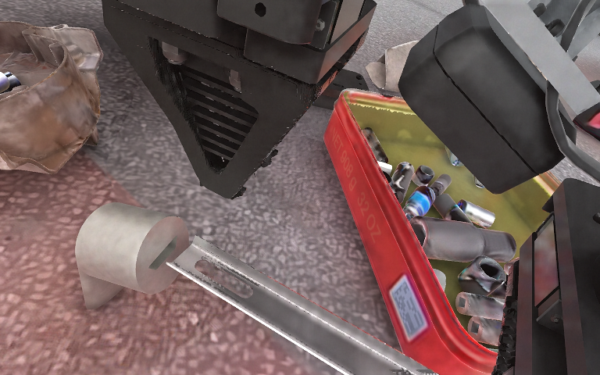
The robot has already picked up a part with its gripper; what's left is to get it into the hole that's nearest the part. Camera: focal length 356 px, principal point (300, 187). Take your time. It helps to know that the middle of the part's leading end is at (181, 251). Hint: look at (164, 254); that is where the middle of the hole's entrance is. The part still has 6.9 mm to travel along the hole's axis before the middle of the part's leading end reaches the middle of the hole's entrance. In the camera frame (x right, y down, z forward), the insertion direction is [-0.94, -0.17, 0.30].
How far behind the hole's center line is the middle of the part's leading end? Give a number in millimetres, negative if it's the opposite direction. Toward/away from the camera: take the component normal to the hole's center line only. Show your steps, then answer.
Leading end at (181, 251), hole at (164, 254)
Gap along the axis ≈ 6.9 mm
Pushed straight in, it lands at (170, 248)
Its miss has a component of 3.0 px away from the viewer
Scale that way ≈ 1.18 px/mm
Offset = 3.0 / 1.18 = 2.5 mm
=> 2.5
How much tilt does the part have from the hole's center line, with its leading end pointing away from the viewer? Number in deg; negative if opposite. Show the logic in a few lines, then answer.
If it were straight, the part would be seen about 57° from end-on
It's seen about 63° from end-on
Its rear end leans 63 - 57 = 6° away from the viewer, so its leading end points toward the viewer
=> -6
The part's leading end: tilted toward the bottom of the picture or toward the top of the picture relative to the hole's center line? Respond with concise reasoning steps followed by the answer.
Leading end at (181, 251)
50 mm back along its center line: (265, 301)
If it were straight, that would be at (273, 275)
The difference has a component of 27.1 px toward the bottom of the picture
At about 2.26 px/mm, that's 27.1 / 2.26 = 12.0 mm
Its rear end leans asin(12.0 / 50) = 14° that way, so its leading end points toward the top of the picture
=> up
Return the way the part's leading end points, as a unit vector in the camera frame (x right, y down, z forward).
[-0.87, -0.42, 0.27]
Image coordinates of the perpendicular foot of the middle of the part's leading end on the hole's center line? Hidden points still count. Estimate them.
(176, 257)
